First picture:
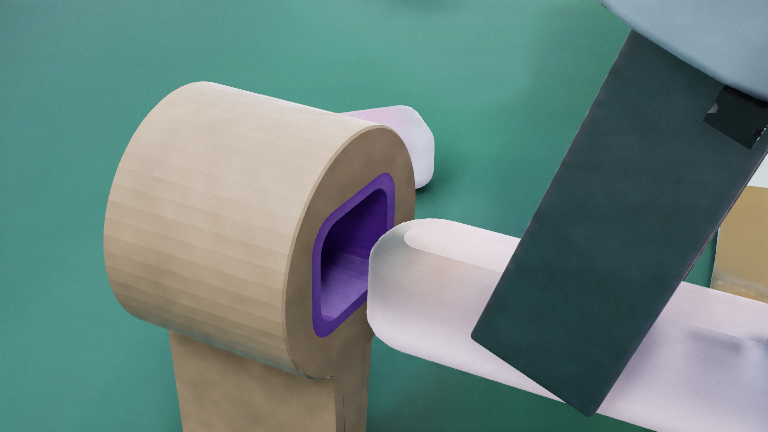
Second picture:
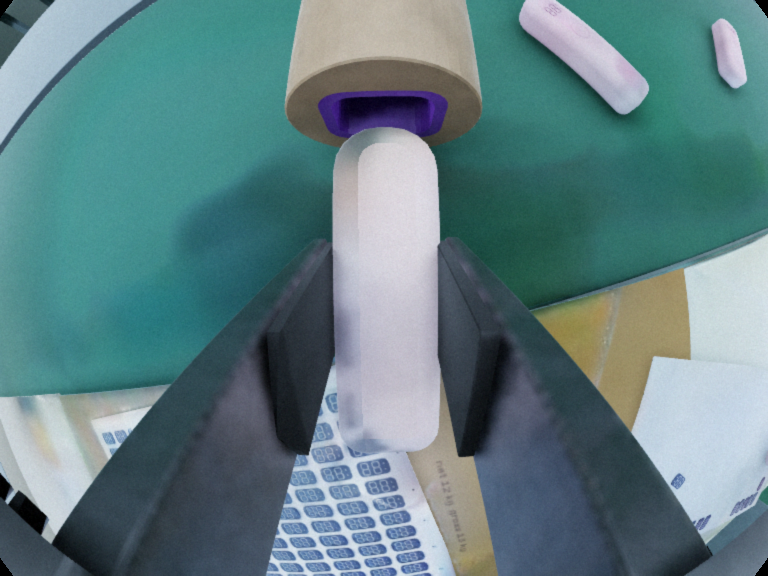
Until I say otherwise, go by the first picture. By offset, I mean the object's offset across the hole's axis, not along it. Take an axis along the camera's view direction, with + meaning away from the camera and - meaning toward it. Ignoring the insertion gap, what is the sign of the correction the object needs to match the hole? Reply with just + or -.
-

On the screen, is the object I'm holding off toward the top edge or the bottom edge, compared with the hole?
bottom

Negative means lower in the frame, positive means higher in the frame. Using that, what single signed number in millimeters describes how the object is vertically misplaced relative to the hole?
-2.2 mm

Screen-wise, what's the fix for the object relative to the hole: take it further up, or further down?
Take it further up on the screen.

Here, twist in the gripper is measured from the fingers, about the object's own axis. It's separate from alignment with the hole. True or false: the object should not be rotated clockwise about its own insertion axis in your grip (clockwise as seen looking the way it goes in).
True

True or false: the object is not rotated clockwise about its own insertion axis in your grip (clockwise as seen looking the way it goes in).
False

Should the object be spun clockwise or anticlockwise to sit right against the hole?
anticlockwise

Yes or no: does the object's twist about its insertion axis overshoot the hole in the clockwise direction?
Yes
